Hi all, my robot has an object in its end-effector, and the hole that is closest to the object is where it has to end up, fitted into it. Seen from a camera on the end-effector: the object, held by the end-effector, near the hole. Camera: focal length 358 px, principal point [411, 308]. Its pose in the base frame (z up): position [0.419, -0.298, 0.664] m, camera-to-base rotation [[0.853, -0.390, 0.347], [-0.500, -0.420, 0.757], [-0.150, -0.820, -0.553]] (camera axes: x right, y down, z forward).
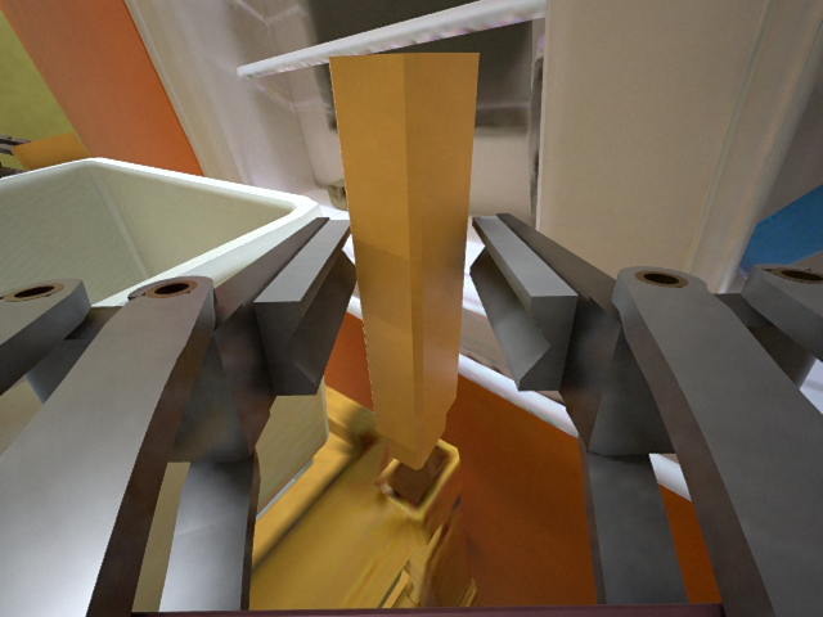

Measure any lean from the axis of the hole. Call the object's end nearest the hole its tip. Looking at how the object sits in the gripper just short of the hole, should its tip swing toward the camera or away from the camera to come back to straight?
Its tip should swing 2.1° toward the camera.
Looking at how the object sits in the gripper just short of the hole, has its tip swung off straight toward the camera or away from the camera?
Its tip has swung 2.1° away from the camera.
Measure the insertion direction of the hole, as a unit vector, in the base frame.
[0.00, 0.00, -1.00]
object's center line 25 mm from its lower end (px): [417, 402]
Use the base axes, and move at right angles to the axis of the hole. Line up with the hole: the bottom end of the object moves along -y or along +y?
-y
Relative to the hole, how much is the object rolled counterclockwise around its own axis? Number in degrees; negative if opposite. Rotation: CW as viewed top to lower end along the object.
7.1
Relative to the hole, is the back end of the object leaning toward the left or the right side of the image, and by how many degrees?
Toward the right side, 6.9 degrees
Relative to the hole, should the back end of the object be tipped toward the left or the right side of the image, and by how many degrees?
Toward the left side, 6.9 degrees
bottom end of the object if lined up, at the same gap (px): [412, 451]
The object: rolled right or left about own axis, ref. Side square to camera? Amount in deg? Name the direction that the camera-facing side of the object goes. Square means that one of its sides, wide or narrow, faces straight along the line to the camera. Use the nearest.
left, 30.7 degrees
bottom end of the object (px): [418, 439]
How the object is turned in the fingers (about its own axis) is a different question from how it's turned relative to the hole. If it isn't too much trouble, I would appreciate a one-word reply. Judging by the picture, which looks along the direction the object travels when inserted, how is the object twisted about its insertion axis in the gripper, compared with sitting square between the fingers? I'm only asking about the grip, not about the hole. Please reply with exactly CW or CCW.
CW
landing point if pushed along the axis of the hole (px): [421, 455]
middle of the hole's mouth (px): [416, 467]
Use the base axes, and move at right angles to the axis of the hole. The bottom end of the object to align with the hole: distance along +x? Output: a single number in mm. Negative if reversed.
-5.1
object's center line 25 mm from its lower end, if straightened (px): [409, 402]
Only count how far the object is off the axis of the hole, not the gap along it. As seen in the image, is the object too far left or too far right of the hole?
Too far right
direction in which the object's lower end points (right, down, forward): [0.03, 0.82, 0.57]
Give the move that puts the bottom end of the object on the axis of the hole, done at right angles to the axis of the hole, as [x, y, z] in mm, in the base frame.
[-5.1, -3.7, 0.0]
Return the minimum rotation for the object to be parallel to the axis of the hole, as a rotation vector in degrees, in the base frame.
[-4, -6, 0]
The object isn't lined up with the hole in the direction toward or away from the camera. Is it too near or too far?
Too far
